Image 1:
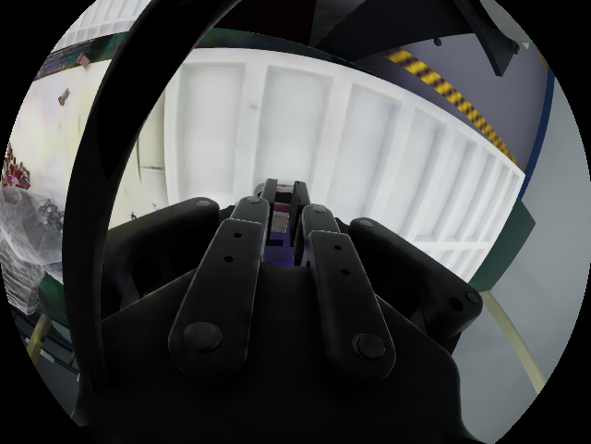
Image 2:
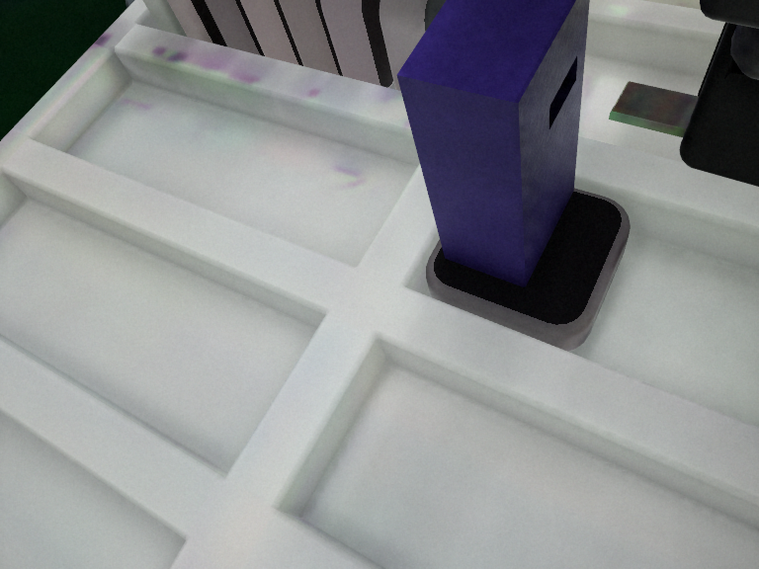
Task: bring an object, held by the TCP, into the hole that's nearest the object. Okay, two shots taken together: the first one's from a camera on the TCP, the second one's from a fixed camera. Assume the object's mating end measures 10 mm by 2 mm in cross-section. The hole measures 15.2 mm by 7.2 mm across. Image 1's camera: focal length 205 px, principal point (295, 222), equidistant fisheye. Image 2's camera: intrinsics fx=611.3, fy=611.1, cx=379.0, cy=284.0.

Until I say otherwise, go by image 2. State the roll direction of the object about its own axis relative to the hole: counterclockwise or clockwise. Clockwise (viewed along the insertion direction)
Clockwise
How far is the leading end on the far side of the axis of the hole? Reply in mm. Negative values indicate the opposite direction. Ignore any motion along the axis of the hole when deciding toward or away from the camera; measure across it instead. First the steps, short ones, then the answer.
Image 2: leading end at (618, 99), hole at (563, 92)
Image 1: leading end at (277, 231), hole at (273, 242)
Let g be the gap along the axis, d the offset away from image 2's camera, and s the offset downward in image 2
s ≈ -1.0 mm
In image 2 it looks 10.7 mm out along the axis: 0.97 g + 0.23 d = 10.7
In image 1 it looks 1.7 mm across the axis (right is positive): -0.79 d + 0.61 s = 1.7
Solving: g = 11.7 mm, d = -2.9 mm
Answer: -2.9
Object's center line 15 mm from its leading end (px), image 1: (281, 211)
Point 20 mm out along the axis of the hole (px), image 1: (277, 218)
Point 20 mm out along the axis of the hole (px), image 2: (661, 114)
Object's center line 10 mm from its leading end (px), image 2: (670, 111)
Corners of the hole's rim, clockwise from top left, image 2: (577, 54), (576, 79), (549, 130), (549, 106)
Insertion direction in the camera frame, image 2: [-0.85, -0.34, 0.40]
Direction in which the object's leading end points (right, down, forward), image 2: [-0.84, -0.36, 0.41]
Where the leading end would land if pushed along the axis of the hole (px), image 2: (561, 87)
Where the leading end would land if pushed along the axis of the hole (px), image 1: (275, 245)
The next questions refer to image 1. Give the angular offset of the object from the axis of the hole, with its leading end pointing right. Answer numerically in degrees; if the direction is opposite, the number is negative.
-1
